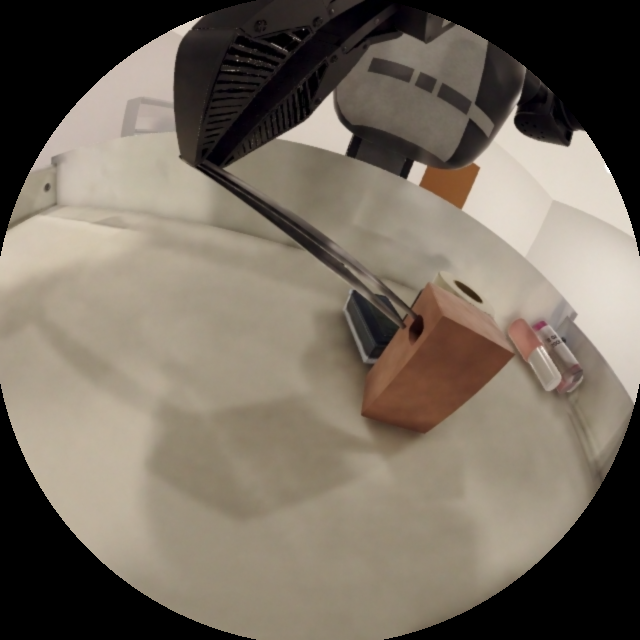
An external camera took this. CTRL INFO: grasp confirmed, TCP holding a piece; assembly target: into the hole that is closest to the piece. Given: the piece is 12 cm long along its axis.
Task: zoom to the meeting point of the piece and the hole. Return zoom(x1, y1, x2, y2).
zoom(330, 260, 450, 380)
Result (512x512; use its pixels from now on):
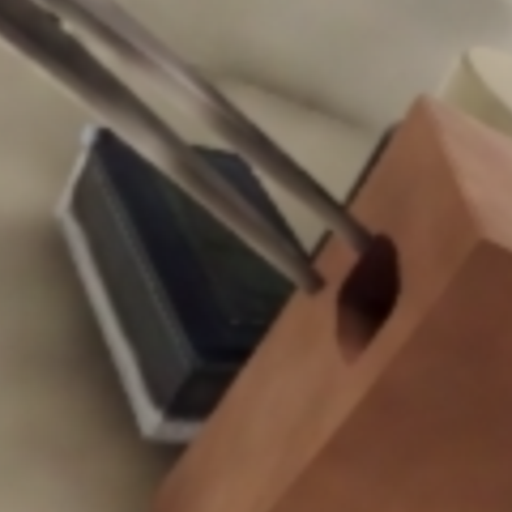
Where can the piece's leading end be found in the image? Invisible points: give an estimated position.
(343, 268)
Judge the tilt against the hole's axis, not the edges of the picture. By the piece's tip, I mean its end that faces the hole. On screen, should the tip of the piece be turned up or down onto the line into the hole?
up
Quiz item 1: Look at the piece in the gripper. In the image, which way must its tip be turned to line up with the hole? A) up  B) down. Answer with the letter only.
A
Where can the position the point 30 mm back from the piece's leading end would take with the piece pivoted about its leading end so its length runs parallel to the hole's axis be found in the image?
(10, 128)
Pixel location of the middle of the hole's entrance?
(366, 296)
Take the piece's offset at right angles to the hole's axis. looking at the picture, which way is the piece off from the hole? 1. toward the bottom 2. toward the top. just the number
2
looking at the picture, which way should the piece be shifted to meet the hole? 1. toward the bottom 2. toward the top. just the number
1
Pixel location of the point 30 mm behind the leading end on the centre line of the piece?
(69, 28)
